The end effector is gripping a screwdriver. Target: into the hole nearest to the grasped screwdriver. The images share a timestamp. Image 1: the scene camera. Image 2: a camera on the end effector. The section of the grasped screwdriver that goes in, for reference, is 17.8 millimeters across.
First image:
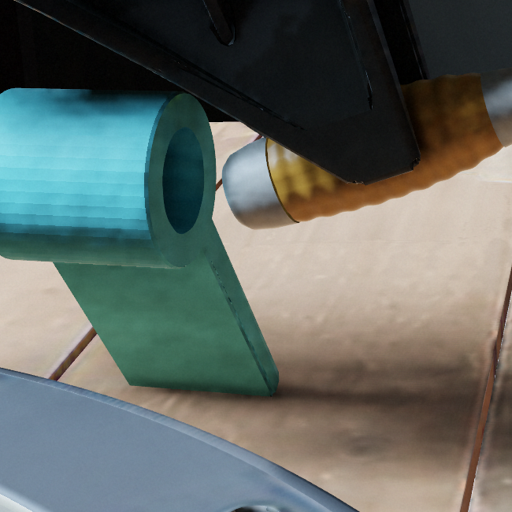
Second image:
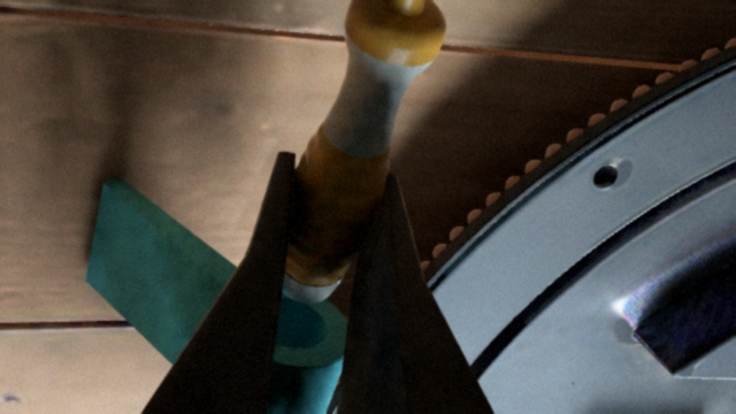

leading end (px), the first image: (233, 195)
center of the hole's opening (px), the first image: (184, 180)
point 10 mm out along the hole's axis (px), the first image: (237, 182)
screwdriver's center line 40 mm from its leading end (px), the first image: (448, 124)
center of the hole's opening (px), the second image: (288, 321)
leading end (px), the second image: (303, 283)
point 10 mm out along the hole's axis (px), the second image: (300, 286)
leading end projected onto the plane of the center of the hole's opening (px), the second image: (292, 316)
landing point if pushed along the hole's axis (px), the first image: (182, 193)
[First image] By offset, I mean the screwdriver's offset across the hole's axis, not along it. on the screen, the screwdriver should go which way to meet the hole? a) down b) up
b
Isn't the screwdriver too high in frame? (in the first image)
No
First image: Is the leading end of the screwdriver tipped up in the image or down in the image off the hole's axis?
down
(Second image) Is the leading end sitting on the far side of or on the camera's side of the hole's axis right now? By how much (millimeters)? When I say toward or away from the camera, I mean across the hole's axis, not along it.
far side, 2.3 mm
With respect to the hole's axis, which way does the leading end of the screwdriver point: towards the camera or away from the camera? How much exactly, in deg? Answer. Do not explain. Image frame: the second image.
away, 19 degrees
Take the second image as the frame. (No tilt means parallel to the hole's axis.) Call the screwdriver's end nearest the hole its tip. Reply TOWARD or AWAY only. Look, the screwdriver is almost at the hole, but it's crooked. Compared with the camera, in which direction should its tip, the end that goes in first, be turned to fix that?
TOWARD
